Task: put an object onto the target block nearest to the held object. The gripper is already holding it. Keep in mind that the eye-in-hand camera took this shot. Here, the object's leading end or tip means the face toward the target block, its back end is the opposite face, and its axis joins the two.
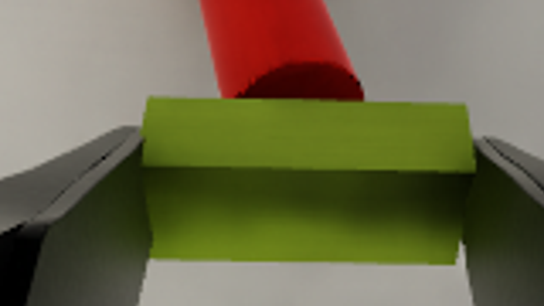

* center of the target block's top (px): (298, 117)
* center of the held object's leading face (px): (306, 149)
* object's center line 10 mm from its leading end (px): (305, 201)
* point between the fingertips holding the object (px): (307, 130)
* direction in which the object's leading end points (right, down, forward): [-0.01, -0.63, 0.78]
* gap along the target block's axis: 8.2 mm
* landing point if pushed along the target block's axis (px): (296, 117)
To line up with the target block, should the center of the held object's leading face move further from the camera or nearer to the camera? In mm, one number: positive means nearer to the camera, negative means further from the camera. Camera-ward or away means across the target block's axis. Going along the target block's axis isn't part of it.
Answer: -0.2
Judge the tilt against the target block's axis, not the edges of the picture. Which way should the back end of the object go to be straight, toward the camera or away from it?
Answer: Toward the camera, by 8°.
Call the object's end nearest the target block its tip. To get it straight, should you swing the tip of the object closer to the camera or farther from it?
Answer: farther
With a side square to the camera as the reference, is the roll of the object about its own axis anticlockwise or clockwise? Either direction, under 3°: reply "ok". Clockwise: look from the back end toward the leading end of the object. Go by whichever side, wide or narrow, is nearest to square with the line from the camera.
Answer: ok
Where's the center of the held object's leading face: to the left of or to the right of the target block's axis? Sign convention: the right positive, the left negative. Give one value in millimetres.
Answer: -0.3
